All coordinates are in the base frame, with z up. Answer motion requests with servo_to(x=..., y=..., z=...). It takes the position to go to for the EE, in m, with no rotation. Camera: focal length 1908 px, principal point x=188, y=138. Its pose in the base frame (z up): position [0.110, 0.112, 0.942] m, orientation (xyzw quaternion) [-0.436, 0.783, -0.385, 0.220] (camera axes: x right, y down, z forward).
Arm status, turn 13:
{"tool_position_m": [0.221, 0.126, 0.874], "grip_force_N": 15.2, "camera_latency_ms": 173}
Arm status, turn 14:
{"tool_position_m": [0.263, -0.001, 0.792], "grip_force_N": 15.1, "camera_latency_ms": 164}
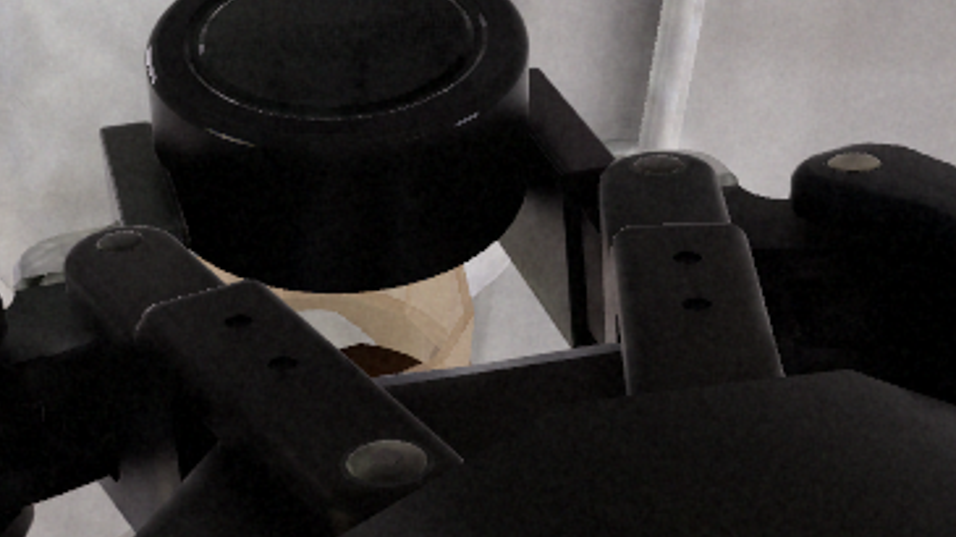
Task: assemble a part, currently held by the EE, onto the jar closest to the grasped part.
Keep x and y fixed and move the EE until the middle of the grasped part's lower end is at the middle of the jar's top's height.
servo_to(x=0.263, y=-0.001, z=0.767)

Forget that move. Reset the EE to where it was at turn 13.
servo_to(x=0.221, y=0.126, z=0.874)
